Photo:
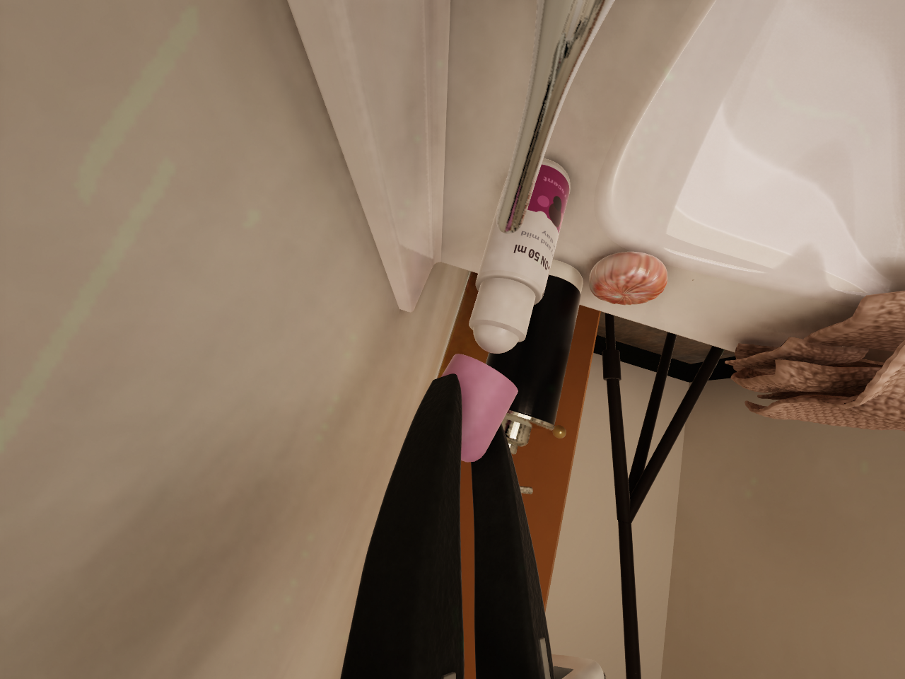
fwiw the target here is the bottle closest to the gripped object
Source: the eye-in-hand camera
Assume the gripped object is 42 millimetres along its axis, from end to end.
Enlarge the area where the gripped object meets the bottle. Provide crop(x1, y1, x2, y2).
crop(430, 340, 530, 440)
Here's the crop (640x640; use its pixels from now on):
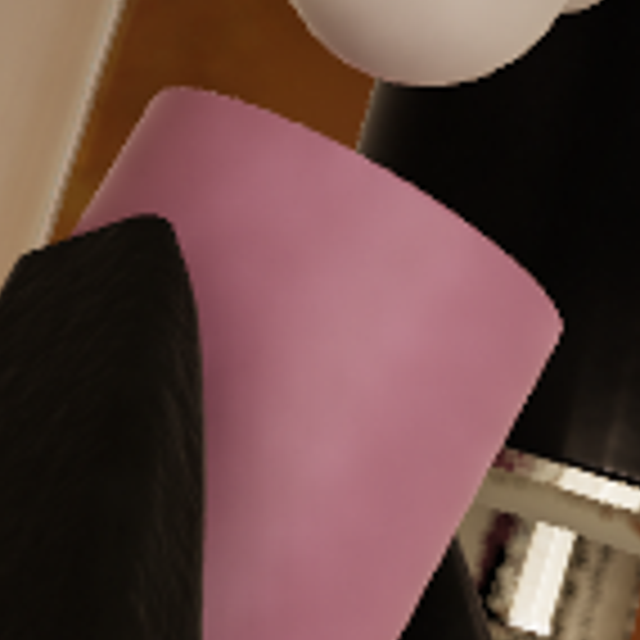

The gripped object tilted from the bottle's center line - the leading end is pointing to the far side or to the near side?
far side

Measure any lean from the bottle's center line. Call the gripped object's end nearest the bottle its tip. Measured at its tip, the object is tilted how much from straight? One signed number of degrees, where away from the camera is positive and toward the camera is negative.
+4°

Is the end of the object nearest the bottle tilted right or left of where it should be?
right

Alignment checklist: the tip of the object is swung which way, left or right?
right

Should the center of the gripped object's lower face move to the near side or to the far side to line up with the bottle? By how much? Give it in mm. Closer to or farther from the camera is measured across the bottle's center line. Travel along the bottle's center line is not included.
0.5 mm to the near side
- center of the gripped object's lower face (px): (352, 215)
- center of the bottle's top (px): (388, 75)
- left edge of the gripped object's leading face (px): (154, 102)
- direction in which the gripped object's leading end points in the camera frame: [0.51, -0.82, 0.26]
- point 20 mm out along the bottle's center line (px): (322, 315)
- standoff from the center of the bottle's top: 11.7 mm
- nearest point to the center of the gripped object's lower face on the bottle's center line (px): (350, 213)
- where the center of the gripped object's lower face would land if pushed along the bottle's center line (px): (390, 77)
